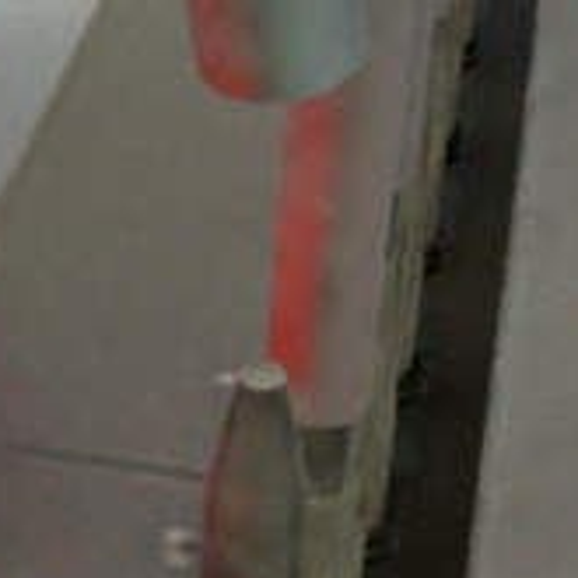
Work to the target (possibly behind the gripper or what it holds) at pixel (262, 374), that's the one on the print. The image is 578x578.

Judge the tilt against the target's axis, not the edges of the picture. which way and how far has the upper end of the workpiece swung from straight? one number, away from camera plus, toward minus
-6°
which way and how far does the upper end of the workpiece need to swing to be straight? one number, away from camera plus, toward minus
+6°
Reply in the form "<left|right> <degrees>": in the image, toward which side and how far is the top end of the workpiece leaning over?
left 11
